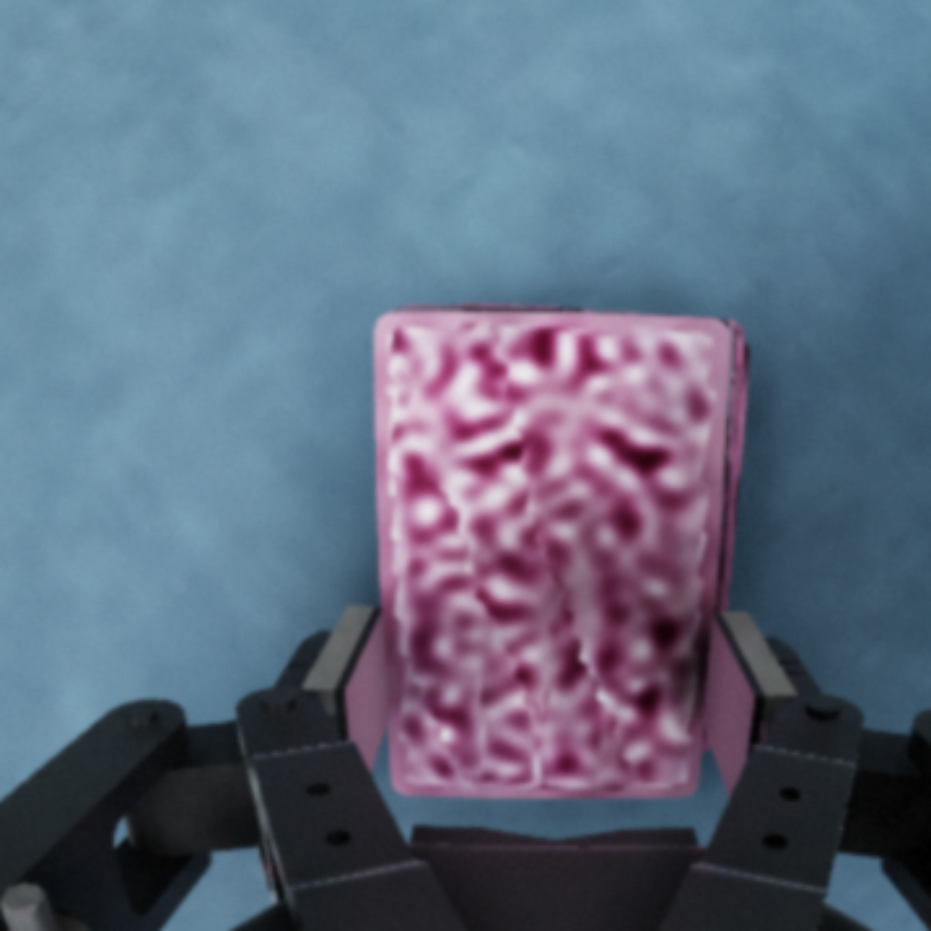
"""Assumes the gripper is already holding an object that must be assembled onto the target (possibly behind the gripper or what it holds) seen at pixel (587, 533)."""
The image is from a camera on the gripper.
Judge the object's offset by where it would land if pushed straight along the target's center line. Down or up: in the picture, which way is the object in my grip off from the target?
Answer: down
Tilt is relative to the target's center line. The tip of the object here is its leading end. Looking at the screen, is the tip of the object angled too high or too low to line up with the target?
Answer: Too high
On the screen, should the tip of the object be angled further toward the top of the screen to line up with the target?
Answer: No
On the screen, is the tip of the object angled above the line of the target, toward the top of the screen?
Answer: Yes
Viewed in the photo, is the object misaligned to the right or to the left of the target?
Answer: Left
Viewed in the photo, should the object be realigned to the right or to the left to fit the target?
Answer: Right
